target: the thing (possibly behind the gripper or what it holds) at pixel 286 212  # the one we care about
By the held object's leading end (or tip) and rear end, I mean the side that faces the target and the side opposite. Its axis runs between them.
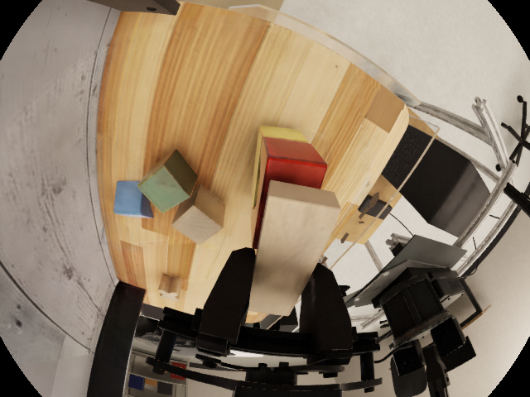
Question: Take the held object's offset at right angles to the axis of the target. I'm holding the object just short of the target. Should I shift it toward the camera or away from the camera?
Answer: I should shift it toward the camera.
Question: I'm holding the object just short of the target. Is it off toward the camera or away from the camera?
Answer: It's off away from the camera.
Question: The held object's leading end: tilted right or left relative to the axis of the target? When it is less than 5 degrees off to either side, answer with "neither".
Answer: right
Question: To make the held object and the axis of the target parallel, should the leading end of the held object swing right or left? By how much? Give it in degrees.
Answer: left, 9 degrees
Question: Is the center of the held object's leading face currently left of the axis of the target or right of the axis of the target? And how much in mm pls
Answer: left, 6.9 mm
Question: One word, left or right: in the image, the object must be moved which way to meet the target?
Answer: right
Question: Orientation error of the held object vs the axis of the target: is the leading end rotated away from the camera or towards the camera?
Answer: away
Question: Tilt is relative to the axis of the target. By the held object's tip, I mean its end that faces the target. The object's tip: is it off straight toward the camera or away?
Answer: Away, by 6°.
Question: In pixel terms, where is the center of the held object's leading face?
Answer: (282, 256)
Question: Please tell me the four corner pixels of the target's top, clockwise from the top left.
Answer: (267, 156), (329, 164), (298, 251), (251, 249)
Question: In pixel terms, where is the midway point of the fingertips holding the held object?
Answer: (281, 266)
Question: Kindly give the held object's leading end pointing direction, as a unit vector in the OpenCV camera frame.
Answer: [0.09, -0.51, 0.85]
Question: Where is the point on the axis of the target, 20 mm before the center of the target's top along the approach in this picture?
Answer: (293, 240)
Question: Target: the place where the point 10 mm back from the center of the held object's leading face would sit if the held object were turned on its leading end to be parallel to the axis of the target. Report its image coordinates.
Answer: (285, 270)
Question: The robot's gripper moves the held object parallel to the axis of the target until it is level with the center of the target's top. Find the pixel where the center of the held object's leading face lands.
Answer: (279, 241)
